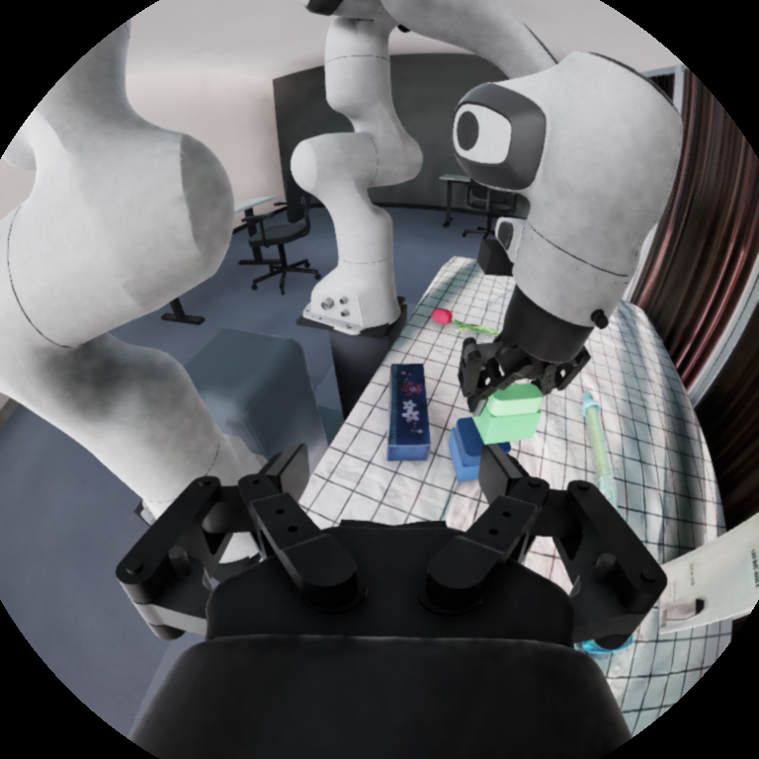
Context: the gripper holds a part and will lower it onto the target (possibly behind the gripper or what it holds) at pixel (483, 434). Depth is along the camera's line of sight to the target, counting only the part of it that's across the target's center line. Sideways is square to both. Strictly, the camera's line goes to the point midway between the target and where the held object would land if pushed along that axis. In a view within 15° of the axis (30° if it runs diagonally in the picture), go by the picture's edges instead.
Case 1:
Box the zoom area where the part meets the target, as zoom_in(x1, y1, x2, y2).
zoom_in(410, 330, 540, 460)
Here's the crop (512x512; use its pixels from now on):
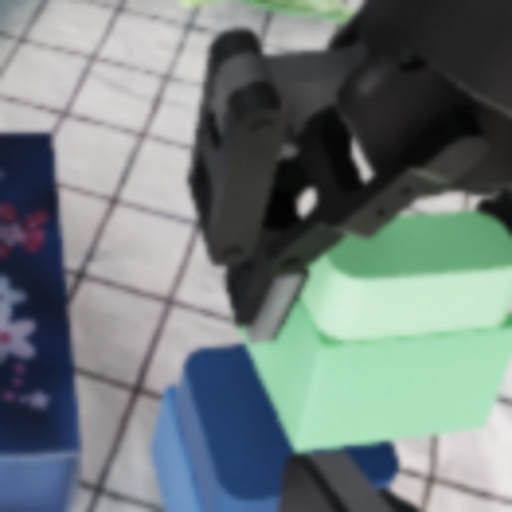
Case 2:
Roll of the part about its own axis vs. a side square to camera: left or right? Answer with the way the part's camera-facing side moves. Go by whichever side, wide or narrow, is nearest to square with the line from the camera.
Right
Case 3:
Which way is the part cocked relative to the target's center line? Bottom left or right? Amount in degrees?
Right, 4.8 degrees
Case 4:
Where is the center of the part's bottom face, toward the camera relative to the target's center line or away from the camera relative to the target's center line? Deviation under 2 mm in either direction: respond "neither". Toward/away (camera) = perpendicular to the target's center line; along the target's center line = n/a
Away
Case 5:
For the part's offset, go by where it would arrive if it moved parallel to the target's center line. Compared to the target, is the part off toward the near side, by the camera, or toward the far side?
Toward the far side, 8.7 mm.
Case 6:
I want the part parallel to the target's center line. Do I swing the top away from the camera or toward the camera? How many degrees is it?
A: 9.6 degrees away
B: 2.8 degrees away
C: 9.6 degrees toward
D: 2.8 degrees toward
C
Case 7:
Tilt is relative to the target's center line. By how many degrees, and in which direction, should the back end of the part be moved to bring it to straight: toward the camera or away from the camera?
9.6°, toward the camera
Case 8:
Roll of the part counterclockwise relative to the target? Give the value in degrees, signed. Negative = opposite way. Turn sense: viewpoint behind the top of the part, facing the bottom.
-0.3
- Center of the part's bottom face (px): (356, 370)
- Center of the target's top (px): (291, 413)
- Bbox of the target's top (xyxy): [177, 330, 408, 506]
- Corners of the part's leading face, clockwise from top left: (231, 315), (406, 300), (486, 428), (294, 453)
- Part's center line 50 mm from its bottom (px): (392, 232)
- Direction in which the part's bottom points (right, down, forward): [0.02, 0.85, 0.53]
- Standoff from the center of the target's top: 19.2 mm
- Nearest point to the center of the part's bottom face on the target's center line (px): (305, 374)
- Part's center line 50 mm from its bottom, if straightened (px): (401, 254)
